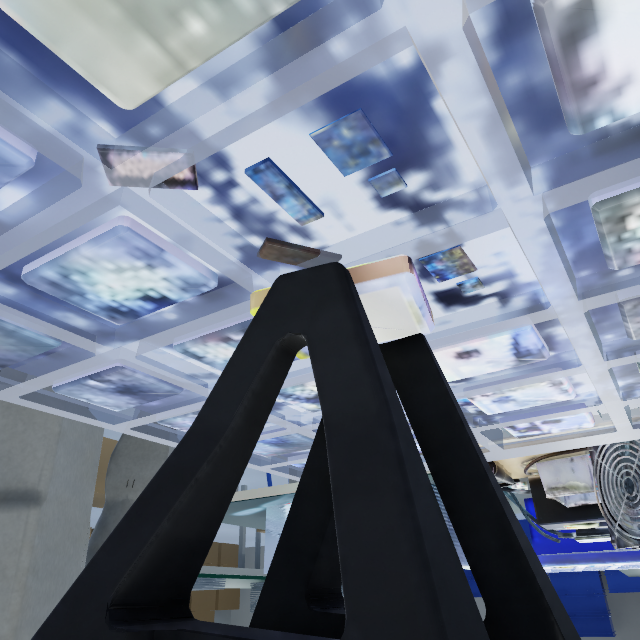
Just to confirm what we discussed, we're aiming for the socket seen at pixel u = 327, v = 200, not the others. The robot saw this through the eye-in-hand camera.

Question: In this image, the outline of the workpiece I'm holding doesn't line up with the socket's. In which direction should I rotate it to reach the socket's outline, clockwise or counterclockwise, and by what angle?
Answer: Counterclockwise, 12°.
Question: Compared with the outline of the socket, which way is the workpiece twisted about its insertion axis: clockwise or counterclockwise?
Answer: It's twisted clockwise.
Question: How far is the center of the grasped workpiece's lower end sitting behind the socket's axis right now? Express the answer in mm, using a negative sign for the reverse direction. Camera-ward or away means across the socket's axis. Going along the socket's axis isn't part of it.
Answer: 28.6
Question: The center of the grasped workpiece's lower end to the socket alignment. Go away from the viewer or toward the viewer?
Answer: toward
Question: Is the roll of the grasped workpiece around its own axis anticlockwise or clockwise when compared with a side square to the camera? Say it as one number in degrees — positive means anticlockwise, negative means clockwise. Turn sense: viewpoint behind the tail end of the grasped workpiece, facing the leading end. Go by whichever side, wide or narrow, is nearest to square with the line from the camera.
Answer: 15
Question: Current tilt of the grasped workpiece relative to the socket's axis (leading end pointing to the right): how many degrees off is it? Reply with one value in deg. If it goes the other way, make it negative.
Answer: -2
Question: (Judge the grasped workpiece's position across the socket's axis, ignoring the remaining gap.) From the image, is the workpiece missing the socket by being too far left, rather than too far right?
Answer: No
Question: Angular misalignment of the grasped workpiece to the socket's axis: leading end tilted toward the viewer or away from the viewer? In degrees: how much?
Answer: 0°
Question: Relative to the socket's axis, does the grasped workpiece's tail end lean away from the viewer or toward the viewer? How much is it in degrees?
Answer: 0°
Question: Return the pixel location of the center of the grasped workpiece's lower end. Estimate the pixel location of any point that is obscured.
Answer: [345, 301]
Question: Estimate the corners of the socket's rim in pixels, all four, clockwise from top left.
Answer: [142, 192], [413, 44], [500, 208], [278, 289]
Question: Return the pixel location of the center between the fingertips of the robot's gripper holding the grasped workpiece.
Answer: [351, 298]
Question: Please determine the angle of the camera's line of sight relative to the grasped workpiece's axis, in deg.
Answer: 61°
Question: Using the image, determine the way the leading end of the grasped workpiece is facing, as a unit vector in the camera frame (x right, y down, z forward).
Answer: [-0.06, -0.89, 0.46]
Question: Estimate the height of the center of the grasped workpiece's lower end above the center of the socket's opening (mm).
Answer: 3.1 mm
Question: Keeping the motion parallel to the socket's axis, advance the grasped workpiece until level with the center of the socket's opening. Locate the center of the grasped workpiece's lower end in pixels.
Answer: [344, 289]
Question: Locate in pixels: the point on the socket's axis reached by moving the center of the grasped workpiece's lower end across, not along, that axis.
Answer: [328, 215]
